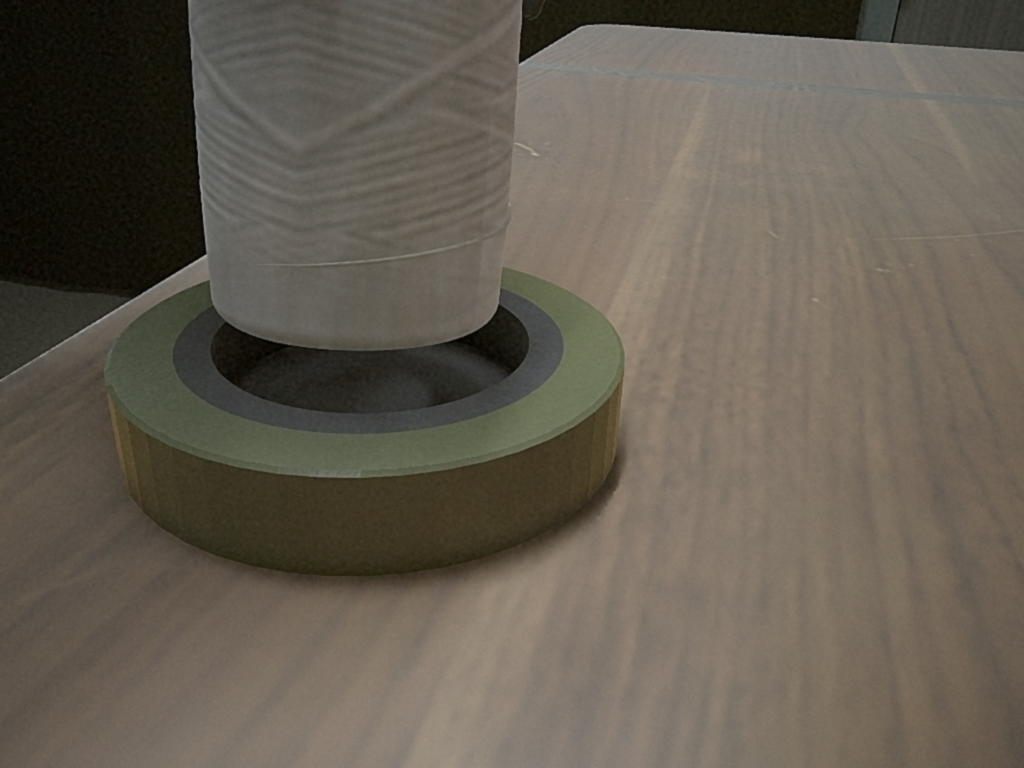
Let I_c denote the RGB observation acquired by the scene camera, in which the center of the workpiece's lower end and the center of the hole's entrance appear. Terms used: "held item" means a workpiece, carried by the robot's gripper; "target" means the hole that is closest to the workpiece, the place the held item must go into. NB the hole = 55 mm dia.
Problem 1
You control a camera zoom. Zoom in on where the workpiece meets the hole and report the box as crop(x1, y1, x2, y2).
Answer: crop(70, 0, 630, 560)
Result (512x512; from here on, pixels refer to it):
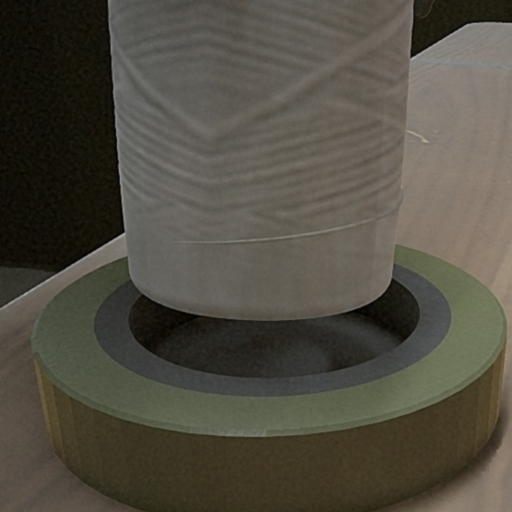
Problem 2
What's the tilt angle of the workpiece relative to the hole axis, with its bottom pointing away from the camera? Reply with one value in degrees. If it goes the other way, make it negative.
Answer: -7
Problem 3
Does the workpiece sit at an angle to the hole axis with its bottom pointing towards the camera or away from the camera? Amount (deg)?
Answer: 7° towards
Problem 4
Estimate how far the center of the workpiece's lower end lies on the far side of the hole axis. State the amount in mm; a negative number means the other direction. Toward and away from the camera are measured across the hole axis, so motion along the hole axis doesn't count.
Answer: 1.3
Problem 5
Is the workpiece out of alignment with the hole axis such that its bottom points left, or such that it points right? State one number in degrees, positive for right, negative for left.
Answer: -2
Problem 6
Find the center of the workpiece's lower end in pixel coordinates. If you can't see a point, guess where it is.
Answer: (263, 286)
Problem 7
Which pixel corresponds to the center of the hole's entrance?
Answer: (277, 308)
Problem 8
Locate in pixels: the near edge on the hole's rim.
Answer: (281, 377)
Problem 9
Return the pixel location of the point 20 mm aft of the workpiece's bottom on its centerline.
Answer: (263, 181)
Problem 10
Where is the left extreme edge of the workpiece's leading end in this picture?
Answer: (136, 285)
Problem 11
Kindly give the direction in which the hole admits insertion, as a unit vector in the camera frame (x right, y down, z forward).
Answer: [-0.03, 0.89, 0.46]
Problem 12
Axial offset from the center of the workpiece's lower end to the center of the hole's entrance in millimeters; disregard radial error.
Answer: 4.0 mm
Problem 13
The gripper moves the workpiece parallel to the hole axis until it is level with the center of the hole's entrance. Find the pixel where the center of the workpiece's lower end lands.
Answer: (264, 305)
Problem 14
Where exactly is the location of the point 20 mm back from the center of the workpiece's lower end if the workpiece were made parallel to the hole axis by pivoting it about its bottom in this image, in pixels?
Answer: (259, 184)
